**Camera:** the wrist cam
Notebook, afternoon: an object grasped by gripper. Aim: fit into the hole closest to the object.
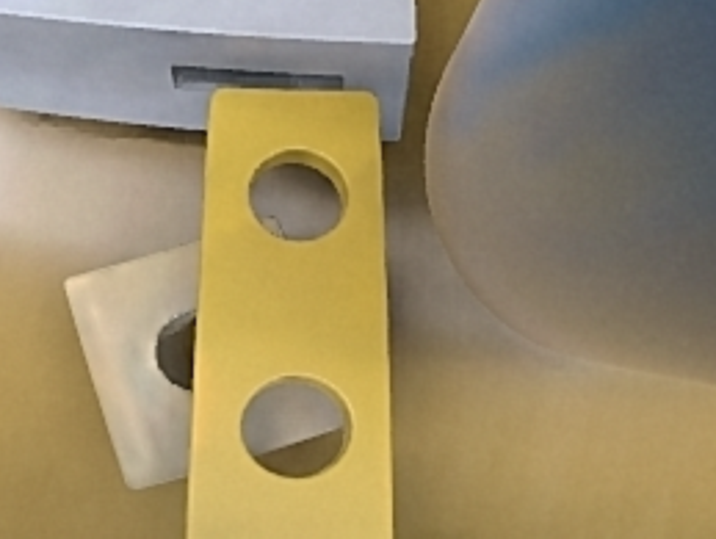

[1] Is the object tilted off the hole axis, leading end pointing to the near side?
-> Yes
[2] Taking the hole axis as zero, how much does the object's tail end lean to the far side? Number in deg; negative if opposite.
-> 8
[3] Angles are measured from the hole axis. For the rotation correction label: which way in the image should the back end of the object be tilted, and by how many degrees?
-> Left, 4°
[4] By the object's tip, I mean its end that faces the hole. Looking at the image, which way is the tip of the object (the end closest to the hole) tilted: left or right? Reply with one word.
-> left
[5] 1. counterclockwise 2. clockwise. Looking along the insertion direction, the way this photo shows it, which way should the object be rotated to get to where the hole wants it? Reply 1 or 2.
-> 1
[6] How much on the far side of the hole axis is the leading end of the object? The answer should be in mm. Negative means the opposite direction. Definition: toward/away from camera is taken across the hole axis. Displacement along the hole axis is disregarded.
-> -0.6
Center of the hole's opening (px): (257, 83)
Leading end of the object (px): (295, 93)
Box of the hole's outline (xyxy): [170, 64, 344, 100]
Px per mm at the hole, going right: 7.3
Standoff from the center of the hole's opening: 1.5 mm
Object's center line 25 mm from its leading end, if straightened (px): (279, 258)
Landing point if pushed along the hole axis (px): (296, 85)
